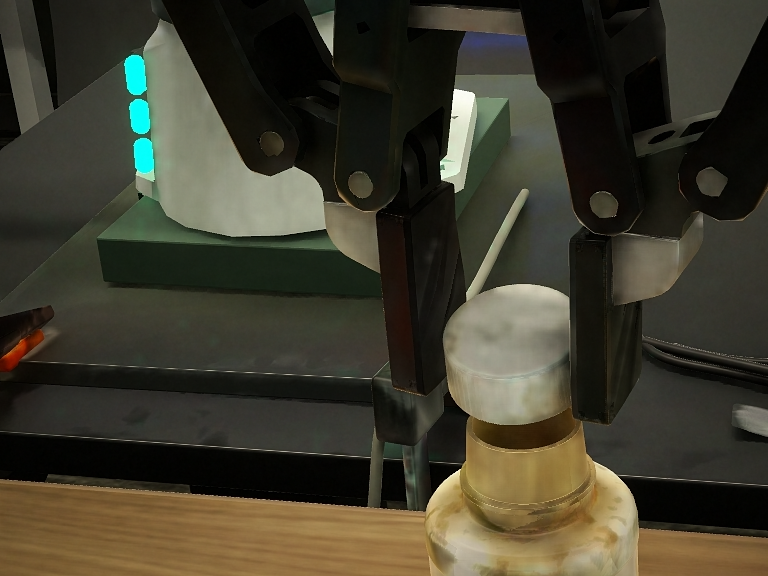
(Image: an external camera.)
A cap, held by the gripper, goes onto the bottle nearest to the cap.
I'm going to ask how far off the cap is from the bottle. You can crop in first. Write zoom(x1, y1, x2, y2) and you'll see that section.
zoom(380, 210, 600, 430)
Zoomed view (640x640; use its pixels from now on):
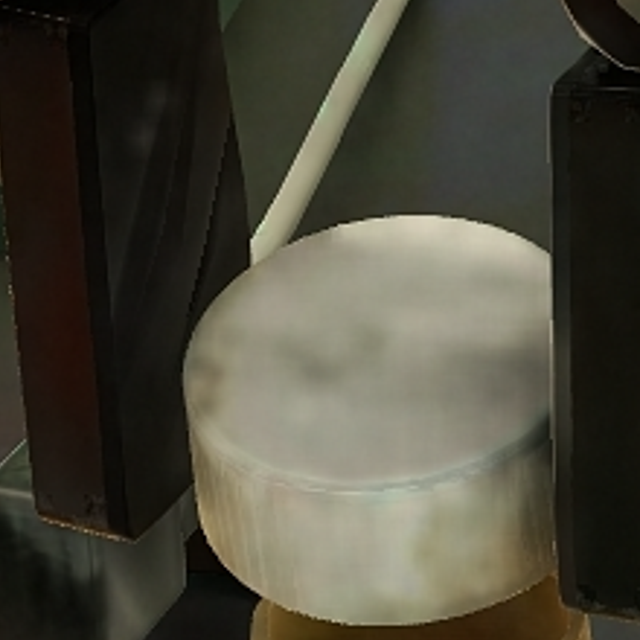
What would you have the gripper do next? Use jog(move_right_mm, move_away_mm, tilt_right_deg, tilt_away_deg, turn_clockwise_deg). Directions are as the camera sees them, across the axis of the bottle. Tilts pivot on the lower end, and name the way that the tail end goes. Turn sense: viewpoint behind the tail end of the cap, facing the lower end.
jog(0.0, -1.8, 4, 15, 0)
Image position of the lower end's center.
(408, 479)
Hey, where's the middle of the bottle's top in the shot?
(418, 615)
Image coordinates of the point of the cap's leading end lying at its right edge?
(621, 453)
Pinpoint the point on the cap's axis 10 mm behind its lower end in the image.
(388, 366)
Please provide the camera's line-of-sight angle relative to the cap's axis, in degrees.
47 degrees
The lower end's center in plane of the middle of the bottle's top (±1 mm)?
No
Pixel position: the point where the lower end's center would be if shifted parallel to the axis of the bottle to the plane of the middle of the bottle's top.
(416, 601)
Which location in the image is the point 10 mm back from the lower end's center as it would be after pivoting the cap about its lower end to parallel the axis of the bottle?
(398, 343)
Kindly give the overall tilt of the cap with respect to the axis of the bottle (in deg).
15 degrees
